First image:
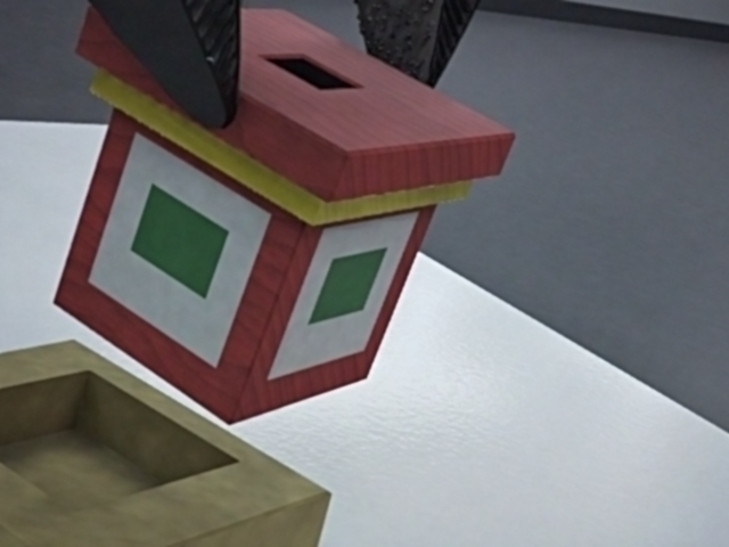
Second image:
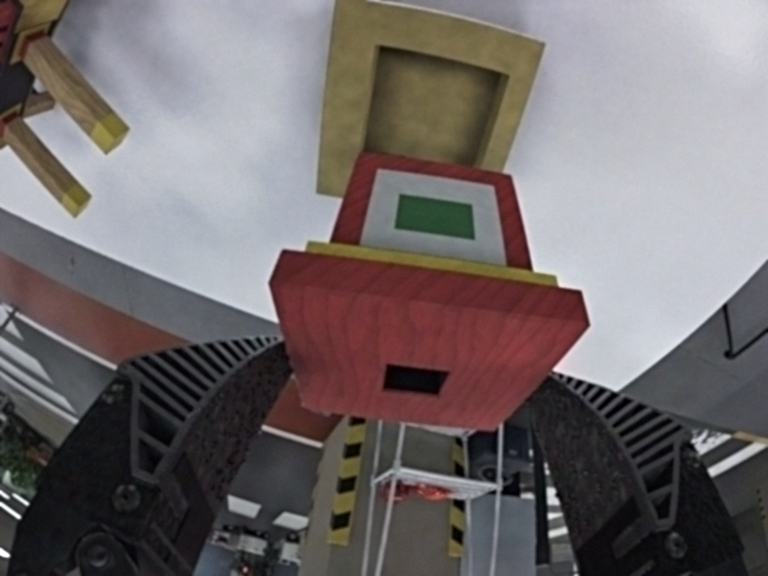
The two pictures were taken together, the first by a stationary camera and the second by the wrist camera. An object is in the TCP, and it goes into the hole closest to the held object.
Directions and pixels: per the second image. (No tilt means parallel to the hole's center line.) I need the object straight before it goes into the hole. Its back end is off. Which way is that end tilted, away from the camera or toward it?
Away from the camera.
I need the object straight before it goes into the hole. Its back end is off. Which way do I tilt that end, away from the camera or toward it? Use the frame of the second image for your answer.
Toward the camera.
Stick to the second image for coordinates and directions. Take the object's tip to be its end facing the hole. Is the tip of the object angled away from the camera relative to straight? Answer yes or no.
no
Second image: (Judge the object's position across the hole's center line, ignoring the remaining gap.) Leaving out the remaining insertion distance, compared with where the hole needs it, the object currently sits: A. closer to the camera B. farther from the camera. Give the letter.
B
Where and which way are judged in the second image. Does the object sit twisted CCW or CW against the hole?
It sits twisted 4° CCW.
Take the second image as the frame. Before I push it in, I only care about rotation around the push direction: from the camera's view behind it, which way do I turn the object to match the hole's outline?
Clockwise
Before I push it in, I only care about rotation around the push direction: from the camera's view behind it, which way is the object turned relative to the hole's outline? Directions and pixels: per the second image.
Counterclockwise
